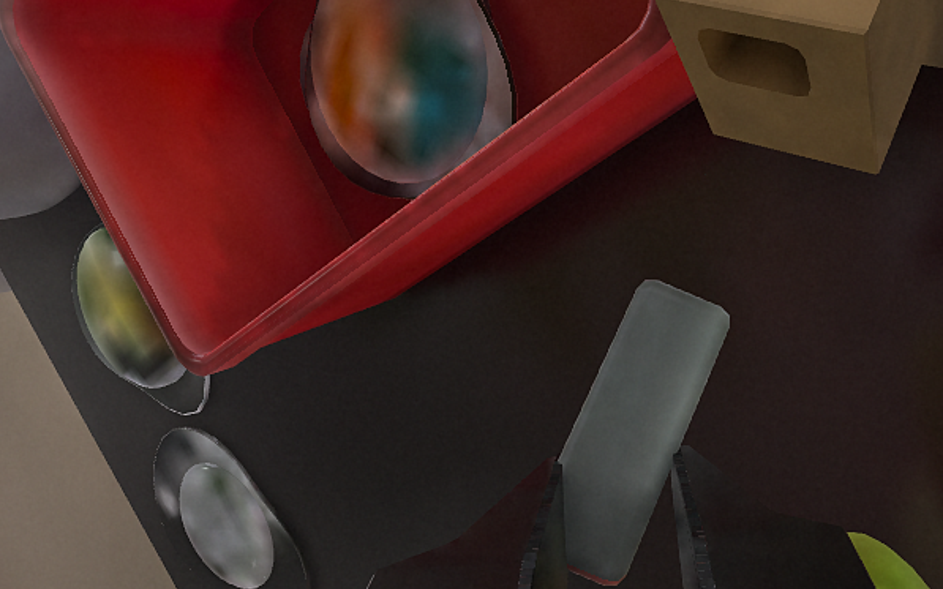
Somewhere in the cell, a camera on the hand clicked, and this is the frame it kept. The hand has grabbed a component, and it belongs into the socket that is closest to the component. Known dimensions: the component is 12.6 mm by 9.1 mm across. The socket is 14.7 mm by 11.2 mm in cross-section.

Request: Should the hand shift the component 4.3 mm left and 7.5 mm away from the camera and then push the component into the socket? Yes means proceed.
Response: No. That move goes the wrong way. Swing the component's rear end 4 degrees away from the camera, pivoting on its leading end. Twist it 19 degrees counterclockwise, as seen from its rear end. Shift the component 4.3 mm left and 7.5 mm towards the camera. Then slide it straight in.
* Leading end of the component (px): x=687, y=299
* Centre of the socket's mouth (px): x=754, y=63
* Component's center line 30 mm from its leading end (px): x=591, y=520
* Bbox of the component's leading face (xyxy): [643, 270, 735, 325]
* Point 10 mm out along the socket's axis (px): x=724, y=130
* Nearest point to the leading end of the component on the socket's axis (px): x=661, y=272
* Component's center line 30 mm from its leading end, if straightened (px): x=592, y=520
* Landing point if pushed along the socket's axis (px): x=772, y=103
